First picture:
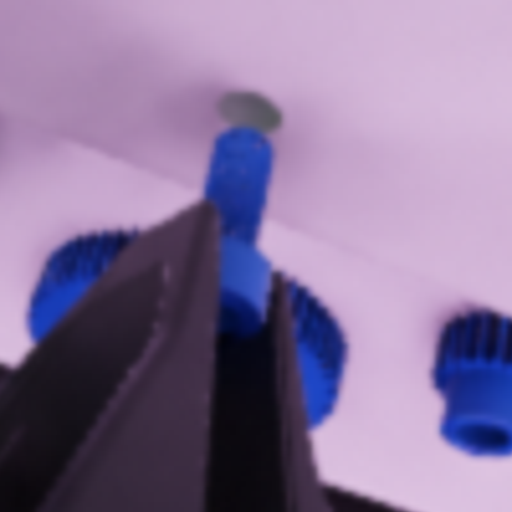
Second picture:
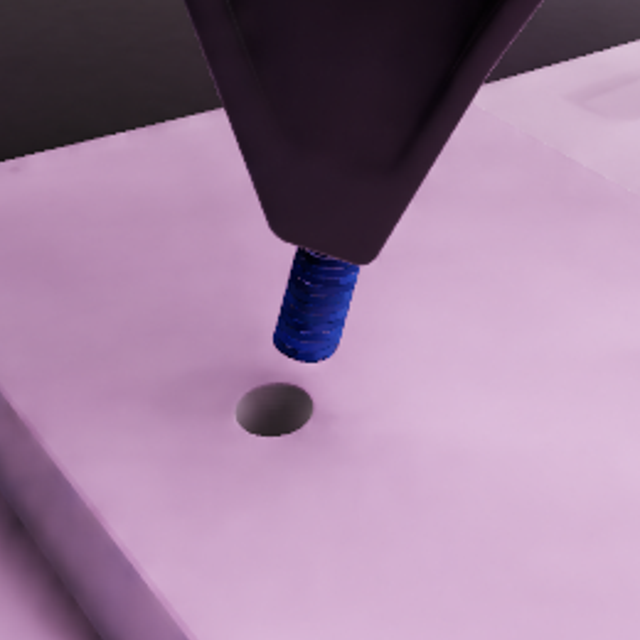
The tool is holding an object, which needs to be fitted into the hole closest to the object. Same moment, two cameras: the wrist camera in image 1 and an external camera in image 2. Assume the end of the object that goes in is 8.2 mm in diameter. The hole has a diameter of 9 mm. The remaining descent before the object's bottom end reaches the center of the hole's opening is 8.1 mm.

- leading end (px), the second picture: (305, 343)
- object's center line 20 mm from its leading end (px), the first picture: (222, 265)
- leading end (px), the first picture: (244, 148)
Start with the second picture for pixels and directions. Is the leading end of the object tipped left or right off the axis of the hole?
left
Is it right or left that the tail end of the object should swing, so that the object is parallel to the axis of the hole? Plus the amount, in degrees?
left, 8 degrees
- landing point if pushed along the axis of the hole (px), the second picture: (298, 398)
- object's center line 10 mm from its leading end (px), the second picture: (324, 274)
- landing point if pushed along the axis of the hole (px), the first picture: (258, 103)
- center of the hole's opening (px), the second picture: (274, 407)
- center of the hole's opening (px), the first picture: (248, 114)
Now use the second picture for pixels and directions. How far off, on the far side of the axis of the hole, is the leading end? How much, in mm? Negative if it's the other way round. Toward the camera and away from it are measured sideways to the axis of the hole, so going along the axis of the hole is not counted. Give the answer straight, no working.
+2
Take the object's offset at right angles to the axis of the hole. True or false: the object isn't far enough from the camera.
False
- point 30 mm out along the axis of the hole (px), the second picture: (299, 192)
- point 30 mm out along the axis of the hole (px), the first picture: (191, 292)
